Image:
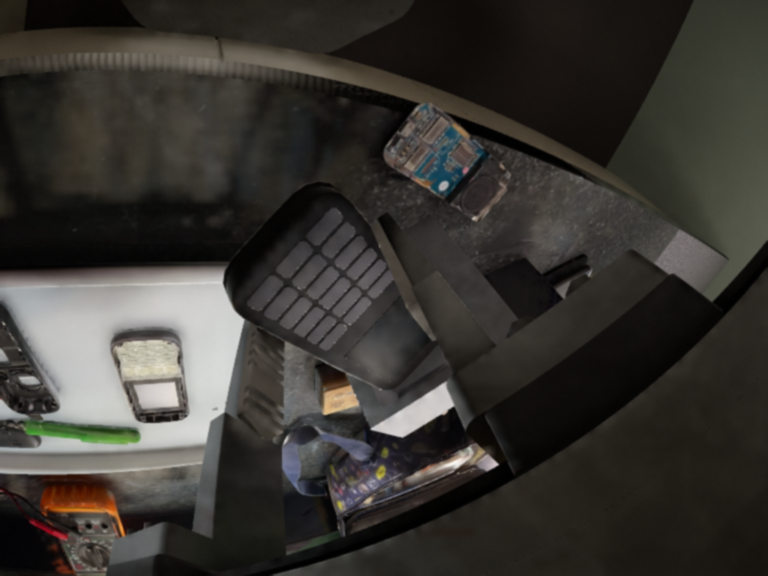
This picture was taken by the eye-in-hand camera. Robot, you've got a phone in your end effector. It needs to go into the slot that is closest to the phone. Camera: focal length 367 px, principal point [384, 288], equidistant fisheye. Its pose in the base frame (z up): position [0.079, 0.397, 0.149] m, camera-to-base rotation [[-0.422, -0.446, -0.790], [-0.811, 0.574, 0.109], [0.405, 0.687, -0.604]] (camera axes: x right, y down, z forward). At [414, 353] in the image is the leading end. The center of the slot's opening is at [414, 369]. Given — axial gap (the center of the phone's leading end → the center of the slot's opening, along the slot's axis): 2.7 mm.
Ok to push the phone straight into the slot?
Not yet. Turn the phone 13° clockwise, as seen from its tail end. Shift the phone 1 mm left and 7 mm down in the image. Then push it straight in.
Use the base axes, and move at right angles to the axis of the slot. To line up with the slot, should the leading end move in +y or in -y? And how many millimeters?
+y, 4 mm
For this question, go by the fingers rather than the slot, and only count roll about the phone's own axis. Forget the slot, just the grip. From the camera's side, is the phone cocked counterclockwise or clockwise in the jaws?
counterclockwise
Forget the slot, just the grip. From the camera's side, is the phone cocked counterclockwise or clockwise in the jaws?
counterclockwise
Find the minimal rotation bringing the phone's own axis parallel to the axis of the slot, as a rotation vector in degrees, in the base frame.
[0, 0, -1]
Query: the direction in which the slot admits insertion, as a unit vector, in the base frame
[-1.00, 0.00, 0.00]
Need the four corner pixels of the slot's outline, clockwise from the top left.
[368, 380], [445, 328], [464, 355], [382, 408]
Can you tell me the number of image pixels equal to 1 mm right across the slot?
2.0
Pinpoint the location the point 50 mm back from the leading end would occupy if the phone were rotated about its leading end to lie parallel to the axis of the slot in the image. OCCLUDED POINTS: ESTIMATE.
[366, 313]
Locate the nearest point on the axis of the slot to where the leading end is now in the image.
[412, 367]
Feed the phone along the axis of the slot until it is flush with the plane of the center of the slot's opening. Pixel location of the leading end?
[416, 355]
